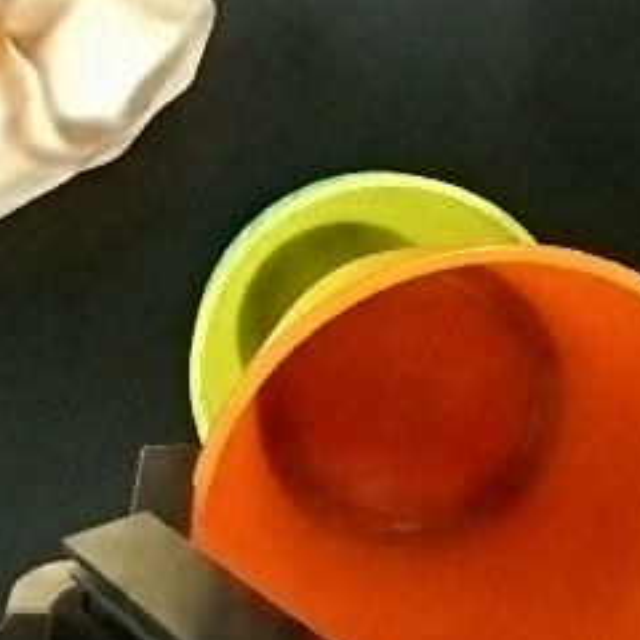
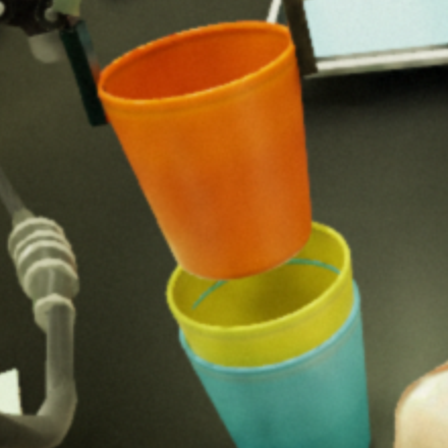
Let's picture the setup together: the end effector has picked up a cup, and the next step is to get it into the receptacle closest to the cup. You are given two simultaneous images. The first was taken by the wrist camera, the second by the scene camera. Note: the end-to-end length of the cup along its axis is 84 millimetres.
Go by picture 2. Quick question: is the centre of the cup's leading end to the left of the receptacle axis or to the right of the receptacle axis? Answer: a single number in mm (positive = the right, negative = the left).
-2

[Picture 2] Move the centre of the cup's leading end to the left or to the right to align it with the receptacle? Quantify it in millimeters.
2 mm right

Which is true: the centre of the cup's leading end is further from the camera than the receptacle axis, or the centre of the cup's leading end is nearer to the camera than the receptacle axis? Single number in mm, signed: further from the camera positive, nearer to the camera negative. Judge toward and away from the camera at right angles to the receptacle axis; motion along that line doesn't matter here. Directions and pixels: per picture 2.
3

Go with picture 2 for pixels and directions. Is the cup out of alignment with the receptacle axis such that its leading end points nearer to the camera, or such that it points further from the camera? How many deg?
5° nearer

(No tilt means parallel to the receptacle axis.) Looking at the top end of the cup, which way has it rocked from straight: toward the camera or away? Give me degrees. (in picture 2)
Away from the camera, 5°

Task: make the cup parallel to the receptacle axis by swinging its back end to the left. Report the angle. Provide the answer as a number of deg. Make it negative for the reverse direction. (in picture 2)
1
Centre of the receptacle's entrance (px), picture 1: [390, 376]
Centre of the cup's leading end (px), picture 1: [408, 398]
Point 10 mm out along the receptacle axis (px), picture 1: [398, 383]
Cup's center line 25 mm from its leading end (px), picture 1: [428, 433]
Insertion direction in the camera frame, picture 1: [-0.05, -0.12, 0.99]
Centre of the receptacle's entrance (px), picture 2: [257, 271]
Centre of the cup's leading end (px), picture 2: [246, 250]
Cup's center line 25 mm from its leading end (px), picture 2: [231, 196]
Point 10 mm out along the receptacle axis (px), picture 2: [251, 251]
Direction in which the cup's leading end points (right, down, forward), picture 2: [0.20, 0.85, 0.48]
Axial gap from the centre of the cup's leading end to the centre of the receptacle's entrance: 9 mm
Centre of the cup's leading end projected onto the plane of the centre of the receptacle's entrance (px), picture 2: [251, 268]
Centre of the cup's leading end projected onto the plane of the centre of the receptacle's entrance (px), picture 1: [401, 390]

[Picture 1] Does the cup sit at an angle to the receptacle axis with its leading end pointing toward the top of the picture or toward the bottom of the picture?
Up

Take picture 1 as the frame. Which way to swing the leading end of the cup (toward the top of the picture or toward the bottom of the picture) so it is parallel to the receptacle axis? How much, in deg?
5° down
